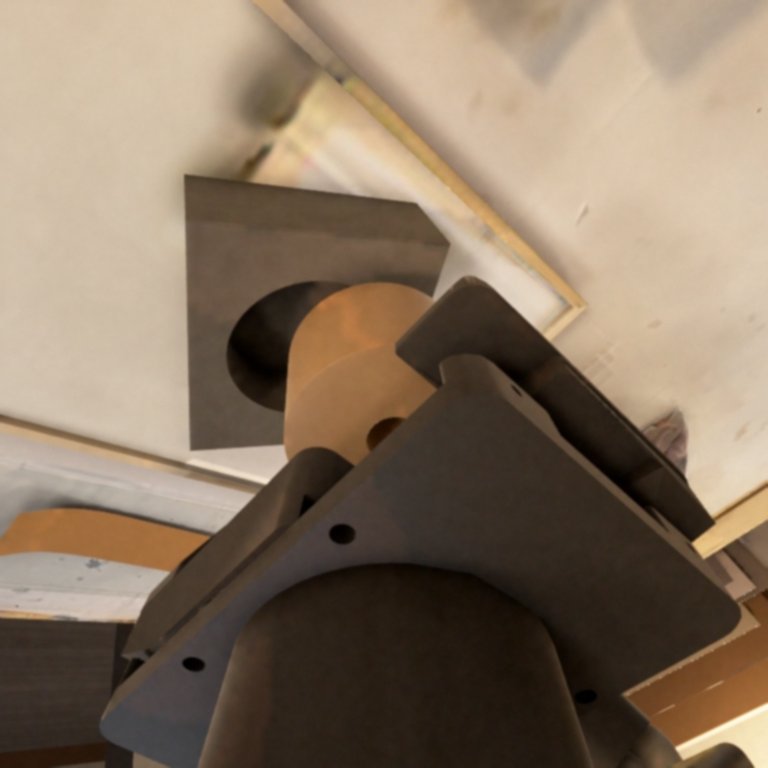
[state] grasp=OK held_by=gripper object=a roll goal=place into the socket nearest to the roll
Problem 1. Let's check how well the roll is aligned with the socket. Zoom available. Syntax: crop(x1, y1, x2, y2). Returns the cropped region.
crop(210, 190, 600, 580)
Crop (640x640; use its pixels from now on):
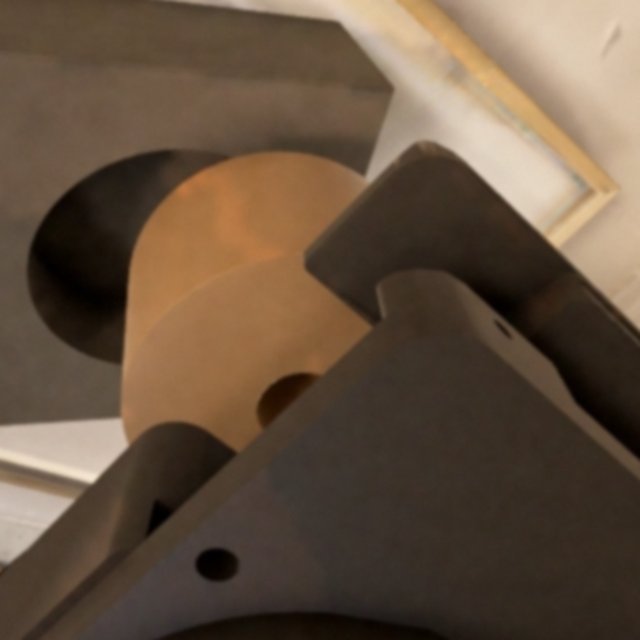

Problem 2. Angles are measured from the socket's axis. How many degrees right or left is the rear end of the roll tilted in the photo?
7° left.

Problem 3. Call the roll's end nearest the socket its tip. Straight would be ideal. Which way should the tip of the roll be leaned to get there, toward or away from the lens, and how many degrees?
Toward the lens, 12°

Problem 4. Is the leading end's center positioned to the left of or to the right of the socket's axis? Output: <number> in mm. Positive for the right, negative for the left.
+23

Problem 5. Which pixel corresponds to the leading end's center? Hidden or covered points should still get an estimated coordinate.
(272, 284)

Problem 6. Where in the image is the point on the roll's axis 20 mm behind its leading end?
(282, 329)

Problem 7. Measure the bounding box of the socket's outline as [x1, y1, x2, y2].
[26, 149, 297, 366]

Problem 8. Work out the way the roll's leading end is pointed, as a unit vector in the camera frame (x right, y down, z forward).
[-0.13, -0.54, 0.83]

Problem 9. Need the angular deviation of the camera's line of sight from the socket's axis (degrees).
40

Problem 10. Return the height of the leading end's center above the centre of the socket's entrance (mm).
18

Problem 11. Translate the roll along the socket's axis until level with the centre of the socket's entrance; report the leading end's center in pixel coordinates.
(253, 240)

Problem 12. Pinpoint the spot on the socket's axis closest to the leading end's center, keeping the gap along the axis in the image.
(182, 314)

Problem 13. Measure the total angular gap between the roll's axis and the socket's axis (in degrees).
14
